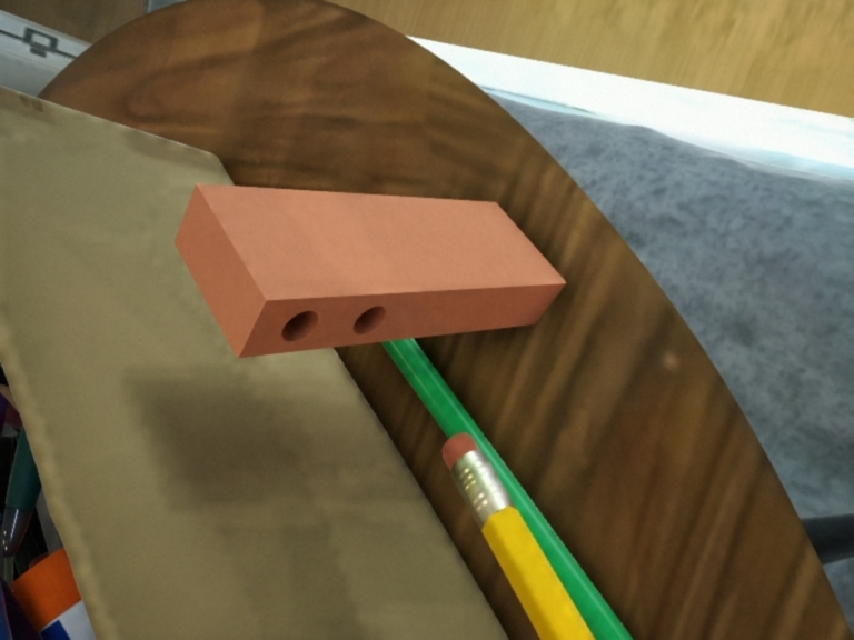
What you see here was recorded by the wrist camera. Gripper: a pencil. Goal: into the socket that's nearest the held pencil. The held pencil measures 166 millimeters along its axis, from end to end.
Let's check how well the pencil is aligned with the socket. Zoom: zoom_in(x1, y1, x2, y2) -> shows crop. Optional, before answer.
zoom_in(250, 240, 580, 570)
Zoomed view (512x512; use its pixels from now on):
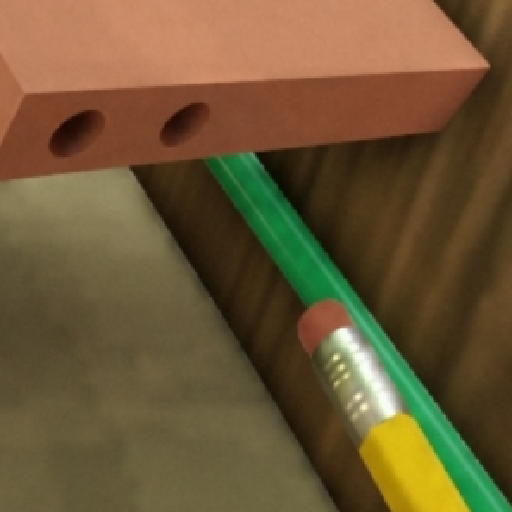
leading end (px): (317, 314)
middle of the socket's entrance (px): (185, 124)
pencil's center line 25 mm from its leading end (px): (415, 483)
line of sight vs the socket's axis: 59°
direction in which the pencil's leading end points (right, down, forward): [-0.39, -0.61, 0.68]
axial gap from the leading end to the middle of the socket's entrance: 32.9 mm
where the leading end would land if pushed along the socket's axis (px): (186, 122)
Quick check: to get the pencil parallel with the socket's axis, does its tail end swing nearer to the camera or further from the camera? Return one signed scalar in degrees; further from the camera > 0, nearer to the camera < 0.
+15
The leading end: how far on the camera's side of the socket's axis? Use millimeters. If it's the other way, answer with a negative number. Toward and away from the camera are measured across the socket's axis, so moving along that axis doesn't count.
+0.1
